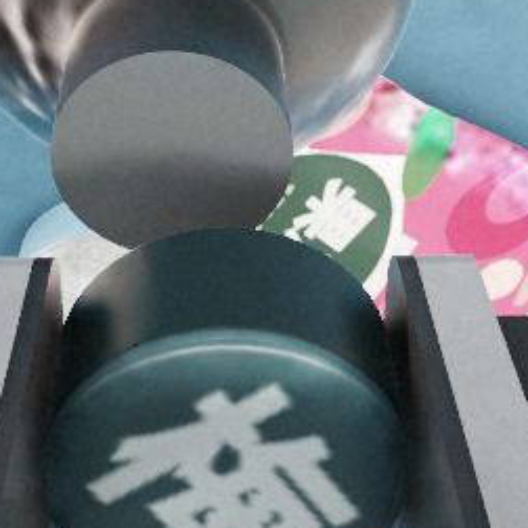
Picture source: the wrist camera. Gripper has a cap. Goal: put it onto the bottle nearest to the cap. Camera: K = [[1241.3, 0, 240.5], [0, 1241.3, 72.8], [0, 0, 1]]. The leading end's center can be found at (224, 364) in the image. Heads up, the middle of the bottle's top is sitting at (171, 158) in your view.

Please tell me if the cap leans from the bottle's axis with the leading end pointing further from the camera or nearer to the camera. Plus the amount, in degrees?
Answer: Further, 3°
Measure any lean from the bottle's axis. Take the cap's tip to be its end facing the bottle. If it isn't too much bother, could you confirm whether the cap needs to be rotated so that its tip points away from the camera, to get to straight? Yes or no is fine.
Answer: No
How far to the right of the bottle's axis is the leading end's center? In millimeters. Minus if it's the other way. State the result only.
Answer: +4.9
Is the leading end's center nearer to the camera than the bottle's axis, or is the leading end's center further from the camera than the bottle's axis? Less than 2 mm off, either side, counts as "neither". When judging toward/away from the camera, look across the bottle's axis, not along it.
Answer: Further
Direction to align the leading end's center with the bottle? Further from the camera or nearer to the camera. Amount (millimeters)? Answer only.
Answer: Nearer, 10.2 mm
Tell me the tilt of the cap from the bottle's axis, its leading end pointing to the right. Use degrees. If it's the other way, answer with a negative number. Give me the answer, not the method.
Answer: 0
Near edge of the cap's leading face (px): (226, 225)
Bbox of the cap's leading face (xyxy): [57, 225, 388, 488]
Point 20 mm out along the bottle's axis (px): (167, 287)
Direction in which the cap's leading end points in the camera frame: [-0.02, -0.44, 0.90]
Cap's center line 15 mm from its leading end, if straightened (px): (227, 495)
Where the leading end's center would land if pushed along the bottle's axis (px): (220, 241)
